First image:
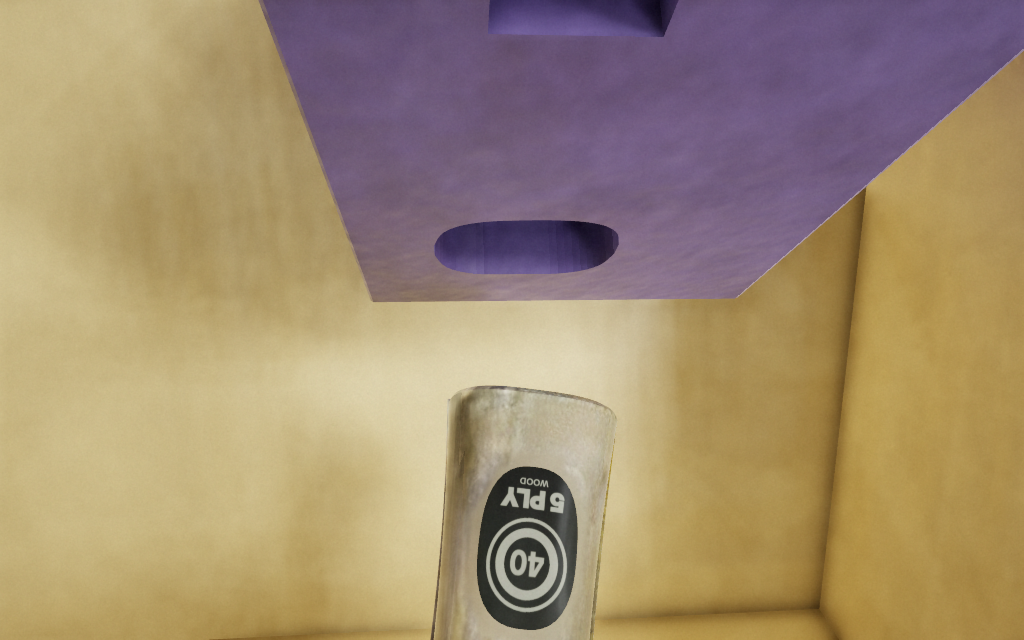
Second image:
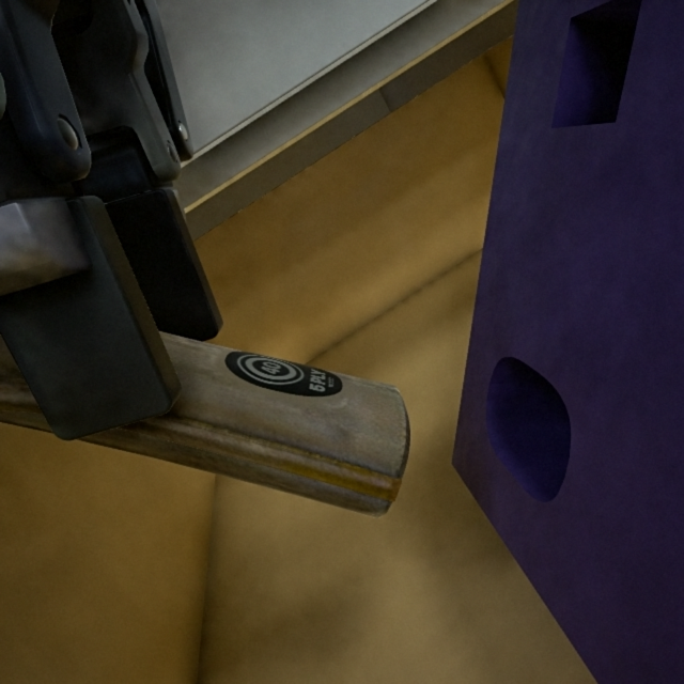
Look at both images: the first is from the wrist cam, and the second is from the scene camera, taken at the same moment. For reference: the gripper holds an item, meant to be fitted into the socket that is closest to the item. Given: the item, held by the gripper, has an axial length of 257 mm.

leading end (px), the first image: [531, 411]
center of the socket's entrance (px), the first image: [526, 250]
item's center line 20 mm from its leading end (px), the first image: [520, 510]
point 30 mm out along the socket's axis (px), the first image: [532, 395]
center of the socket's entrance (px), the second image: [522, 424]
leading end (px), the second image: [391, 448]
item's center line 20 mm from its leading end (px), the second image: [309, 427]
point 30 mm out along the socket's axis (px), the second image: [402, 429]
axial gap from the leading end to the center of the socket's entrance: 3.23 cm
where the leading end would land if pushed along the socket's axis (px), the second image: [519, 442]
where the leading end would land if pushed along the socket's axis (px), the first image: [525, 258]
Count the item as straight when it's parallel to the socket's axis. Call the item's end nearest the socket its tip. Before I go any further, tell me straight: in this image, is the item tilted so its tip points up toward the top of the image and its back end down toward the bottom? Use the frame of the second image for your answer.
No
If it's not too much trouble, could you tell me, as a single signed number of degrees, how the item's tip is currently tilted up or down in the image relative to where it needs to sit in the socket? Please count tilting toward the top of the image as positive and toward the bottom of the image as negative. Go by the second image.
-17°
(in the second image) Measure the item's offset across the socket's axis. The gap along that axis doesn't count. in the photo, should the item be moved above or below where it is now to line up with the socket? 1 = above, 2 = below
1
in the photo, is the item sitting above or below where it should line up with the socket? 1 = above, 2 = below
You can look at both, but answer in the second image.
2
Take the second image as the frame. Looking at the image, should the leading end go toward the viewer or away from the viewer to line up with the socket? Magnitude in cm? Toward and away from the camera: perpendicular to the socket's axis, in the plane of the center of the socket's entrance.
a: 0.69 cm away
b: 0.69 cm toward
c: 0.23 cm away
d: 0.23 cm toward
d
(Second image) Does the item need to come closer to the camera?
Yes.
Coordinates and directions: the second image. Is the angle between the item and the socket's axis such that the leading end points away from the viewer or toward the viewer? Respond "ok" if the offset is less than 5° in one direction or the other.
ok
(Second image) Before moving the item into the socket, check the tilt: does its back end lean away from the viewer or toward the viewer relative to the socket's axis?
away
